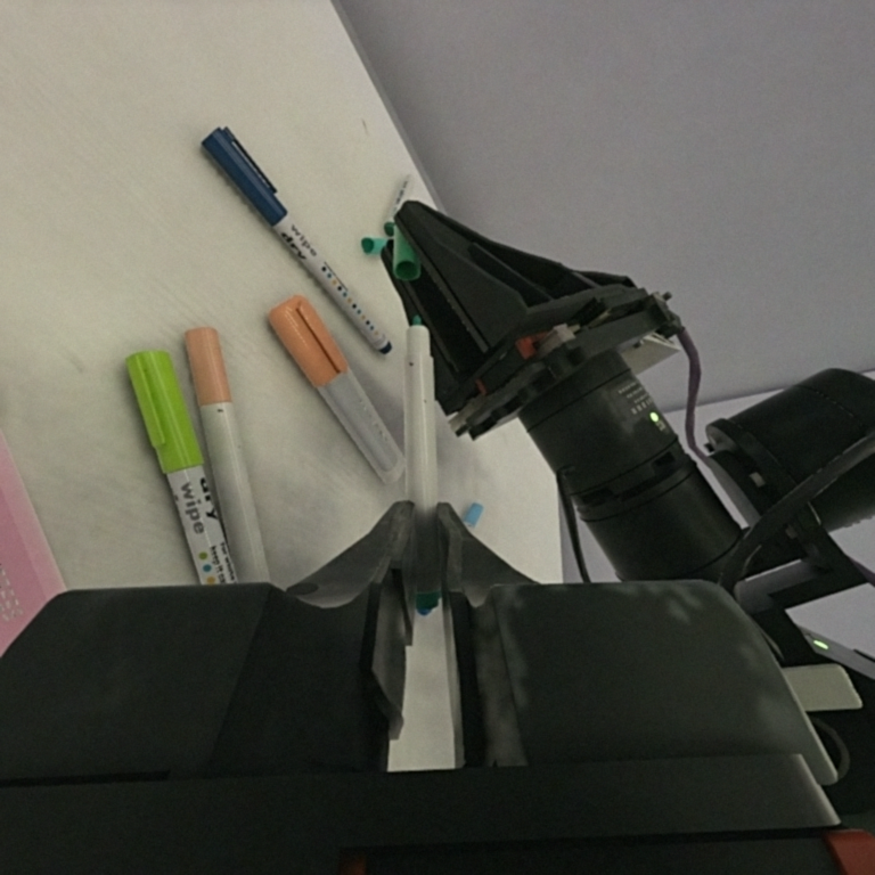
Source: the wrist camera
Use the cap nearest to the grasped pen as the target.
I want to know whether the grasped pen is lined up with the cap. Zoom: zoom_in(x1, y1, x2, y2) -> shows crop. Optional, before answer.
zoom_in(280, 180, 490, 390)
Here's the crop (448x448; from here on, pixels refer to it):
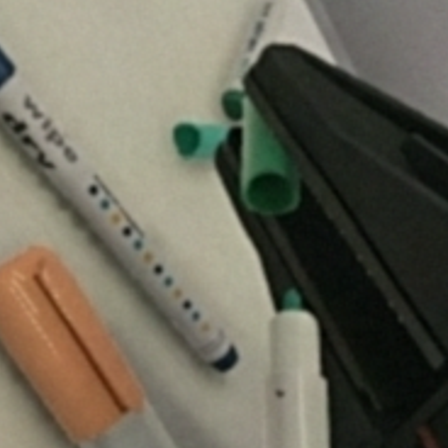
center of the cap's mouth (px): (270, 193)
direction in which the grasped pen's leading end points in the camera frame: [-0.04, -0.98, 0.18]
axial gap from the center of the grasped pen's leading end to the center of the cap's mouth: 28.7 mm
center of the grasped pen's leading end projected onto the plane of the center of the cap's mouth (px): (290, 185)

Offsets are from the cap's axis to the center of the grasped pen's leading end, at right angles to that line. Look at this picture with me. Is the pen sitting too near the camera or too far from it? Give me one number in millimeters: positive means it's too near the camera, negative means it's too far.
+2.0 mm

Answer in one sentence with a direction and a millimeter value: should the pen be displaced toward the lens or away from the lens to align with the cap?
It should be displaced 2.0 mm away from the lens.

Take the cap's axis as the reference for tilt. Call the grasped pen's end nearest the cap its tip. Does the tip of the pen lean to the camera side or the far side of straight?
It leans to the camera side, by 15.8°.

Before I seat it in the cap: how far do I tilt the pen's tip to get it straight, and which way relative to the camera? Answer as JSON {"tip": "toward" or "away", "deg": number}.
{"tip": "away", "deg": 15.8}
